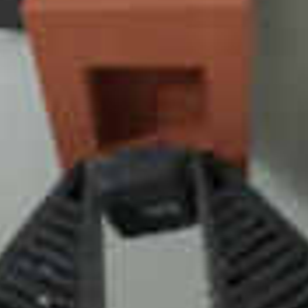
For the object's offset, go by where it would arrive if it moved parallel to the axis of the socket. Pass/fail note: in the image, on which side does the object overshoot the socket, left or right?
Right
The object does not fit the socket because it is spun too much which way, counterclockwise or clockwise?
counterclockwise
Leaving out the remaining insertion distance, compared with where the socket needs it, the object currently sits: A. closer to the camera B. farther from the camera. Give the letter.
B
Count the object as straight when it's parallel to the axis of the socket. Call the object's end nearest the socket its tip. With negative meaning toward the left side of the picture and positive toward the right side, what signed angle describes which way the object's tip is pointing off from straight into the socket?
-8.1°
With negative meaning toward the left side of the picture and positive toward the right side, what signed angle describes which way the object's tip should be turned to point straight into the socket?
+8.1°
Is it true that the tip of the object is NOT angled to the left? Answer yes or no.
no
